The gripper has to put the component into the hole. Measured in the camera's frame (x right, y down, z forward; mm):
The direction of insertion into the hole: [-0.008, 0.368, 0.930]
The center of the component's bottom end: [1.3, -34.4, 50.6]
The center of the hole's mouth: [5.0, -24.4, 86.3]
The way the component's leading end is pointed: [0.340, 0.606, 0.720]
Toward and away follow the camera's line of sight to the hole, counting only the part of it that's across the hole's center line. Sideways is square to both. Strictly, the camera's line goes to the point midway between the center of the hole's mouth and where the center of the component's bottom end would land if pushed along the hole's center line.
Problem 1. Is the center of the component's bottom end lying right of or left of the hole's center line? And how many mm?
3.7 mm left
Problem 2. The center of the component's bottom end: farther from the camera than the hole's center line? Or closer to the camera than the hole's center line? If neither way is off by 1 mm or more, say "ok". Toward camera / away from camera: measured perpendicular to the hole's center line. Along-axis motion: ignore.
closer
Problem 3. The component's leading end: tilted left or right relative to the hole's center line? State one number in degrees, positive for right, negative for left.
+21
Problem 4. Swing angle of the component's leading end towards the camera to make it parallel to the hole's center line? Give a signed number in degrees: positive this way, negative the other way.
-17
